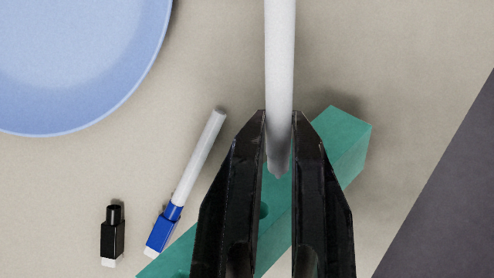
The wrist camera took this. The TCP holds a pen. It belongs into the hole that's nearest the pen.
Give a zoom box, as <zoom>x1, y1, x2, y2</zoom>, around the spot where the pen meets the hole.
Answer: <zoom>180, 100, 340, 260</zoom>
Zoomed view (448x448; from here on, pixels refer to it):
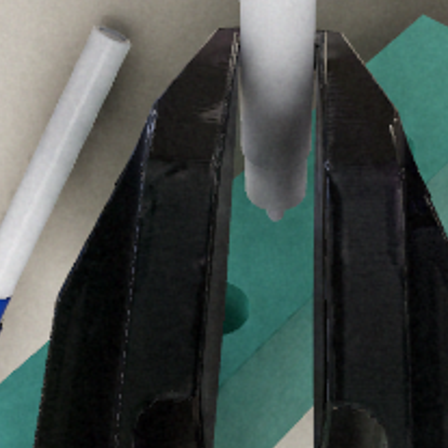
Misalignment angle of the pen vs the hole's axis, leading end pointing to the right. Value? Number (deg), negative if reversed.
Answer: 0
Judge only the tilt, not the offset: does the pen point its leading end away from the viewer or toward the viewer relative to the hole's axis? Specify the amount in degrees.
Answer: 3 degrees toward
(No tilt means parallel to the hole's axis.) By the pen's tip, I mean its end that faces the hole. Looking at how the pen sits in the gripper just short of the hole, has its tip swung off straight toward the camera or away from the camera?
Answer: Its tip has swung 3° toward the camera.
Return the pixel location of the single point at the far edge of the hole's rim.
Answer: [216, 281]
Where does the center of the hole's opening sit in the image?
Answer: [217, 308]
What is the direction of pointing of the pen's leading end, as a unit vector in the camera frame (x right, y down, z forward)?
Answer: [0.04, 0.74, 0.67]
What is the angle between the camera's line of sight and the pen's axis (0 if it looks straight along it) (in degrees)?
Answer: 43
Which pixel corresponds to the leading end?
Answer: [275, 218]
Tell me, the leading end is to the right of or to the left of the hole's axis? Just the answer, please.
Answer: right
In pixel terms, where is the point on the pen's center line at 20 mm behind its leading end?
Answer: [276, 109]
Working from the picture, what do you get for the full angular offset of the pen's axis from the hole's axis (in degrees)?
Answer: 3
